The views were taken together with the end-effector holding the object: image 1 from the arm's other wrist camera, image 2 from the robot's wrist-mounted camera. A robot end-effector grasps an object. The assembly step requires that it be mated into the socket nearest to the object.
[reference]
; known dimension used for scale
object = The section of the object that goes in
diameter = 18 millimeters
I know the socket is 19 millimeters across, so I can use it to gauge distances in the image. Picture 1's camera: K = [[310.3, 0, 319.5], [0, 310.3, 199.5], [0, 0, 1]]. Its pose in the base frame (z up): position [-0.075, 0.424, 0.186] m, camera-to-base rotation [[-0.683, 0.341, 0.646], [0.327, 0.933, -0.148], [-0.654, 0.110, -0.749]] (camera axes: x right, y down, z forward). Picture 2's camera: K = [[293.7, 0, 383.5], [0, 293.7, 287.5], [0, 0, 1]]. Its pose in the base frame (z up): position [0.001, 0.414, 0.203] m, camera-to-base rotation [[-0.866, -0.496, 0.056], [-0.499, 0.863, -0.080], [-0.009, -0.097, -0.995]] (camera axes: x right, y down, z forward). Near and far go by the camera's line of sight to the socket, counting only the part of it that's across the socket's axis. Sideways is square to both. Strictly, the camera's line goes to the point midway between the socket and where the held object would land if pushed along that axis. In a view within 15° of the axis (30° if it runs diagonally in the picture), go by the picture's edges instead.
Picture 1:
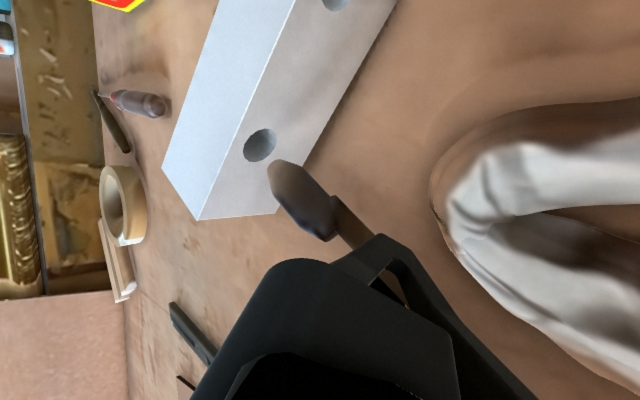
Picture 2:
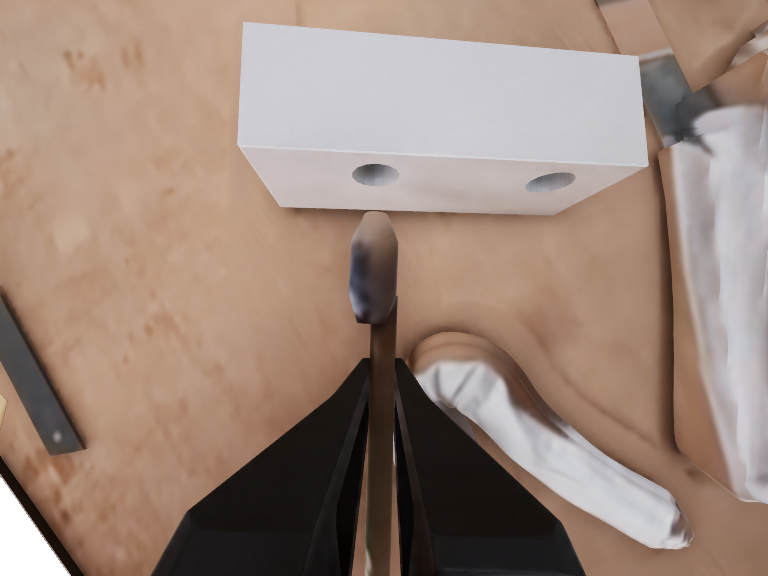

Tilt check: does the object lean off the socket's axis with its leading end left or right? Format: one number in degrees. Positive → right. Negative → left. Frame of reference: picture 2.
2

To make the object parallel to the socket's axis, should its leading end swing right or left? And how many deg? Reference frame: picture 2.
2 degrees left

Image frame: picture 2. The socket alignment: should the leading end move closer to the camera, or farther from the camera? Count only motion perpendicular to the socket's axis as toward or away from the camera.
farther

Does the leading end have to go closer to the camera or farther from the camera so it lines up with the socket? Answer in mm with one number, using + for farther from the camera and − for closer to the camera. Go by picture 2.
4

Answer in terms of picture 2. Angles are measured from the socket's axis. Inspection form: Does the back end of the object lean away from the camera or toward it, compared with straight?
The back end leans 2° away from the camera.

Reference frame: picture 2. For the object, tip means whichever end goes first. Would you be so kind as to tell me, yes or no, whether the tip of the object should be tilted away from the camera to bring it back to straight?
Yes
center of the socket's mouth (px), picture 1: (260, 145)
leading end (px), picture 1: (275, 167)
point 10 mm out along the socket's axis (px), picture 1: (272, 157)
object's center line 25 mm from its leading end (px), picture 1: (309, 204)
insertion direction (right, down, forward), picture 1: [-0.63, -0.64, 0.45]
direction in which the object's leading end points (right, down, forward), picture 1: [-0.63, -0.66, 0.42]
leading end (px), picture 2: (375, 214)
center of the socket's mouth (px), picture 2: (375, 175)
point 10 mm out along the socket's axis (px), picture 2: (375, 200)
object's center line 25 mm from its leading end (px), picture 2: (373, 280)
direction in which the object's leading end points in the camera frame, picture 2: [0.03, -1.00, 0.07]
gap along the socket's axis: 17 mm
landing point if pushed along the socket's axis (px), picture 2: (375, 171)
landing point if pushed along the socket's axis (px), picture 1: (254, 145)
